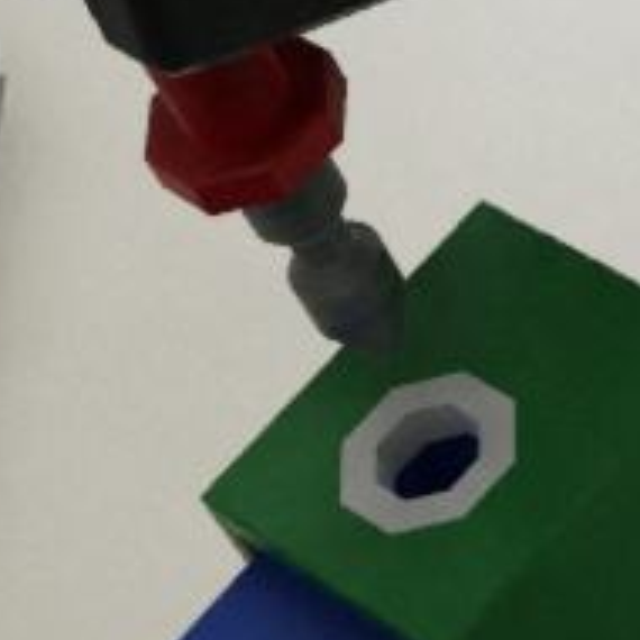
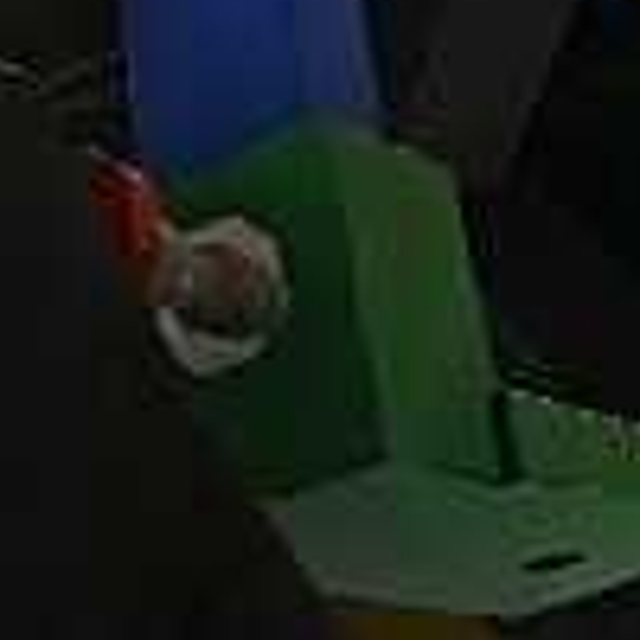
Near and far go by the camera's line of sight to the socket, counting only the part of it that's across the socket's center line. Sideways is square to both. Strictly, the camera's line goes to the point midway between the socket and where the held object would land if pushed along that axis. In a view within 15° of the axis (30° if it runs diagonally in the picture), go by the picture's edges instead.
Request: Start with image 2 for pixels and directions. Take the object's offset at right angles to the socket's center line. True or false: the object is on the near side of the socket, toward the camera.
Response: True
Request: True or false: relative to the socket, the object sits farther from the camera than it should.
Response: False
